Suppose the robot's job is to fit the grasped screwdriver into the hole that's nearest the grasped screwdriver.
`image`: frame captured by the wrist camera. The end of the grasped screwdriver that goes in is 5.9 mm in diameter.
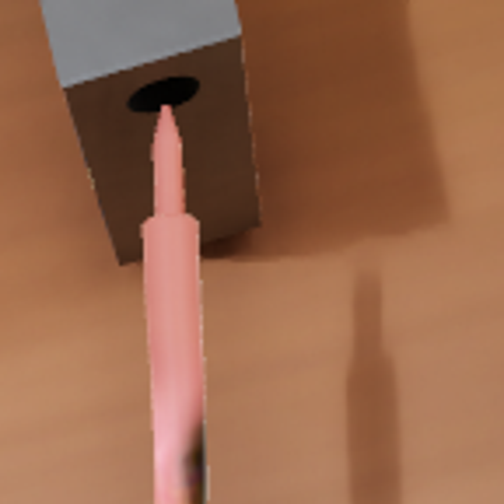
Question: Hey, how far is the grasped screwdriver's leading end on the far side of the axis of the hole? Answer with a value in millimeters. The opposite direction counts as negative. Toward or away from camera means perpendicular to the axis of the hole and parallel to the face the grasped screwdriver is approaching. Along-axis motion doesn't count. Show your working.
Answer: Leading end at [165, 106], hole at [163, 95]
Gap along the axis ≈ 2.6 mm
Pushed straight in, it lands at [159, 81]
Its miss has a component of 14.1 px closer to the camera
Scale that way ≈ 4.0 px/mm
Offset = 14.1 / 4.0 = 3.5 mm
So: -3.5
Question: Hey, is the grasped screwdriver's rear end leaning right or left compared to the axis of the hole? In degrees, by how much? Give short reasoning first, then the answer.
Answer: Leading end at [165, 106]
30 mm back along its center line: [182, 399]
If it were straight, that would be at [232, 391]
The difference has a component of 50.4 px left
At about 9.63 px/mm, that's 50.4 / 9.63 = 5.2 mm
Its rear end leans asin(5.2 / 30) = 10° that way, so its leading end points right
So: Left, 10°
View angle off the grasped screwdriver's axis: 68°
